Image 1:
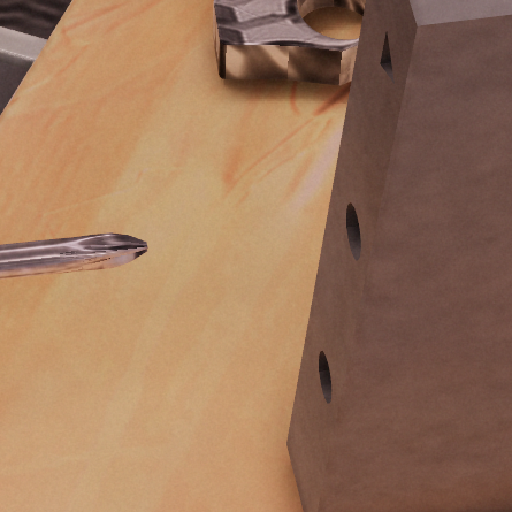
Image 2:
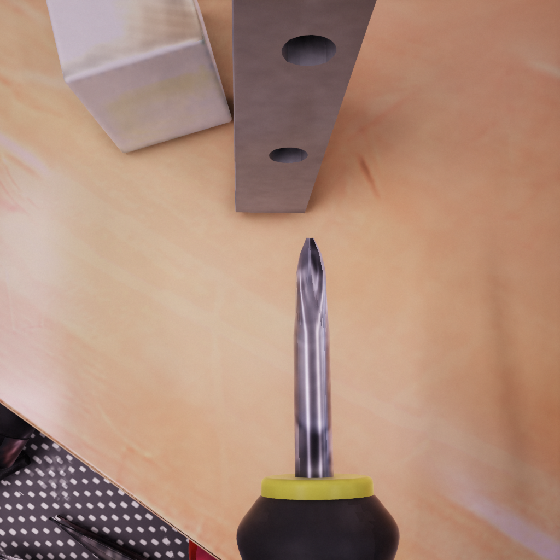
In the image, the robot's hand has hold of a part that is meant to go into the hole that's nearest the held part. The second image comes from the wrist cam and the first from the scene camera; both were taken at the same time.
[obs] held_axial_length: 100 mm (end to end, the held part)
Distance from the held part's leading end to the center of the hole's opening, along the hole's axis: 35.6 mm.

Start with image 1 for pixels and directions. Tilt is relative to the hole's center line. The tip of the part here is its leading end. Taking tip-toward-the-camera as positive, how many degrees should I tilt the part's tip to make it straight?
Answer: 2 degrees

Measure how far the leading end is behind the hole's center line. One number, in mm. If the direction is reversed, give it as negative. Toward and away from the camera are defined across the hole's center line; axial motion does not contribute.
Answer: -1.8

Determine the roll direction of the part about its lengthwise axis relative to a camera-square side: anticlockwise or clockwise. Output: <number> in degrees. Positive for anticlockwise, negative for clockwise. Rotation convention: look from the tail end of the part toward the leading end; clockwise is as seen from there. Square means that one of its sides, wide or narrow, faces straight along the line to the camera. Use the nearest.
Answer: 35

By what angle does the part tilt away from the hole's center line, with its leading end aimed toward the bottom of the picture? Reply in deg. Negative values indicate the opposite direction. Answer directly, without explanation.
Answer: 1

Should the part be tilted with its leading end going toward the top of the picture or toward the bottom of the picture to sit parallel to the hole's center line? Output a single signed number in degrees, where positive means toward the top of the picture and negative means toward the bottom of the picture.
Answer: 1
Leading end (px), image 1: (147, 246)
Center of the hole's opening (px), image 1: (353, 231)
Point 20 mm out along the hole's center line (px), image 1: (238, 246)
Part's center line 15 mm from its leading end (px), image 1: (58, 256)
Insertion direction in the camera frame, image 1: [0.98, -0.13, 0.14]
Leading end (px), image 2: (309, 238)
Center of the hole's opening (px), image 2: (308, 51)
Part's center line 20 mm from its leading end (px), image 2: (311, 360)
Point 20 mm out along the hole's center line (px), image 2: (310, 155)
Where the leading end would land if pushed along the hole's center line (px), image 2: (306, 42)
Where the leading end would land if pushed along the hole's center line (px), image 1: (354, 219)

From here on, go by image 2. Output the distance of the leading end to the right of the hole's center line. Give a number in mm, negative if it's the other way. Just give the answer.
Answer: -0.4
